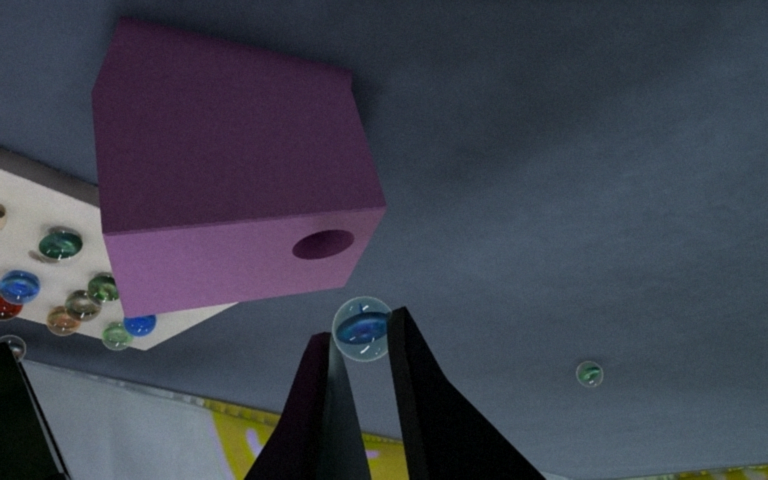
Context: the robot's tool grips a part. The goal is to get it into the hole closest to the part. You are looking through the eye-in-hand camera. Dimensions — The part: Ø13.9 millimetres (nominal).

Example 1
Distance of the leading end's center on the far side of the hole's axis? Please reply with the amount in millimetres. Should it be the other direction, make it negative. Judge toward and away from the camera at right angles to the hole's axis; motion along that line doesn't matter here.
3
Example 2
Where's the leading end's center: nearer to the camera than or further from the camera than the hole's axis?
Further
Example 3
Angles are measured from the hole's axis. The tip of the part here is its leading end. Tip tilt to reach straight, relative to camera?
16° toward the camera.
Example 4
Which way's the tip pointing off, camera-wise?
Away from the camera.
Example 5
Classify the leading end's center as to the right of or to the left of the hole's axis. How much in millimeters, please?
Right, 4 mm
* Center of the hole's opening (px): (323, 245)
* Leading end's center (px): (357, 302)
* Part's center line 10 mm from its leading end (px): (367, 340)
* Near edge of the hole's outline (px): (319, 231)
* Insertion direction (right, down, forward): [-0.26, -0.88, 0.40]
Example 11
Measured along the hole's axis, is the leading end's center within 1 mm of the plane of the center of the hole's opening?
No
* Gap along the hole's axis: 14 mm
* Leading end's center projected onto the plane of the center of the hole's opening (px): (342, 245)
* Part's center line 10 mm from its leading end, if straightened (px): (369, 345)
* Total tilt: 16 degrees
